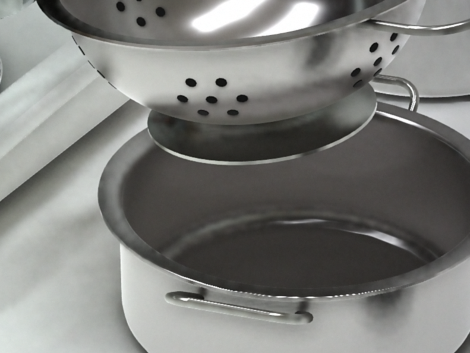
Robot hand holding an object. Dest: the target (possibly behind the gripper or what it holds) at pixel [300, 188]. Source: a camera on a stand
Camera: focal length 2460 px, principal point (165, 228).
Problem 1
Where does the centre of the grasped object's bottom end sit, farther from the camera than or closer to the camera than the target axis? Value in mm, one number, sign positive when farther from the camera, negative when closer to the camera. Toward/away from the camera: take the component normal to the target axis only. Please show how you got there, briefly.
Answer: Leading end at (261, 113), target at (300, 188)
Gap along the axis ≈ 18.7 mm
Pushed straight in, it lands at (261, 179)
Its miss has a component of 8.5 px farther from the camera
Scale that way ≈ 2.02 px/mm
Offset = 8.5 / 2.02 = 4.2 mm
So: 4.2
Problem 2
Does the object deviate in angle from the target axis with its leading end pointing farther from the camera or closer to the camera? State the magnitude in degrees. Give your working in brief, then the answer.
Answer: If it were straight, the object would be seen about 62° from end-on
It's seen about 65° from end-on
Its back end leans 65 - 62 = 3° farther from the camera, so its leading end points closer to the camera
So: closer, 3°
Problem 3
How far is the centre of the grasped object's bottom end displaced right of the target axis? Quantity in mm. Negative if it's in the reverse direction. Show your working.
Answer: Leading end at (261, 113), target at (300, 188)
Gap along the axis ≈ 18.7 mm
Pushed straight in, it lands at (261, 179)
Its miss has a component of 39.1 px left
Scale that way ≈ 4.04 px/mm
Offset = 39.1 / 4.04 = 9.7 mm
So: -9.7
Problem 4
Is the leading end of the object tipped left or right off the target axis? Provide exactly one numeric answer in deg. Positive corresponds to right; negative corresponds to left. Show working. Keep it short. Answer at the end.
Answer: Leading end at (261, 113)
20 mm back along its center line: (253, 38)
If it were straight, that would be at (262, 40)
The difference has a component of 9.2 px left
At about 4.15 px/mm, that's 9.2 / 4.15 = 2.2 mm
Its back end leans asin(2.2 / 20) = 6° that way, so its leading end points right
So: 6
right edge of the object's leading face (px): (377, 102)
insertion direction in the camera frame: [0.02, 0.86, 0.52]
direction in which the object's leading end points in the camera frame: [0.12, 0.88, 0.46]
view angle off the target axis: 60°
